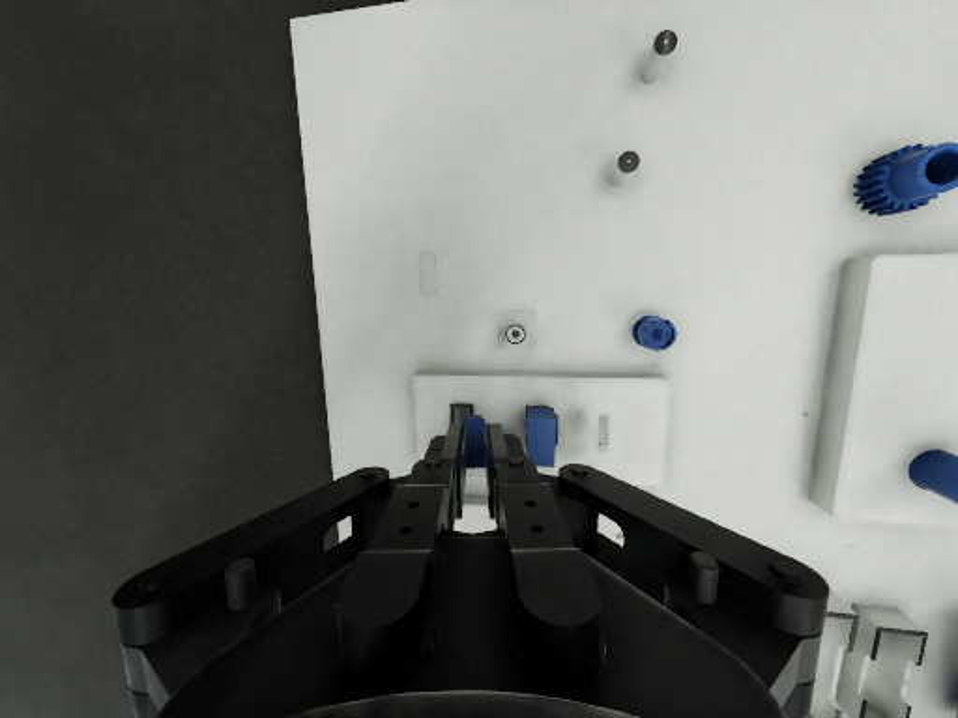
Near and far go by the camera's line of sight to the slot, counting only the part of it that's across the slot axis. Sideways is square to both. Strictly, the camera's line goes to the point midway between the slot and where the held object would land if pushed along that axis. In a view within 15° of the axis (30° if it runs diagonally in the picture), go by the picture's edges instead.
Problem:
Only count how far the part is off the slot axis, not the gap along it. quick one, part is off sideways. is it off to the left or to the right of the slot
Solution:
to the right

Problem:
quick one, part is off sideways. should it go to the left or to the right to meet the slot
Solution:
to the left

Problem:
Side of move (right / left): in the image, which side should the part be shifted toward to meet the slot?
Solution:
Left

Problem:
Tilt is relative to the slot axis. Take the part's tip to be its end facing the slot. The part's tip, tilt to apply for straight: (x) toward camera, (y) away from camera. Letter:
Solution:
x

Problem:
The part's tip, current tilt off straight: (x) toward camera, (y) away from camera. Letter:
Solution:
y

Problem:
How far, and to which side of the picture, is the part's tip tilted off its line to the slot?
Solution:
7° to the left
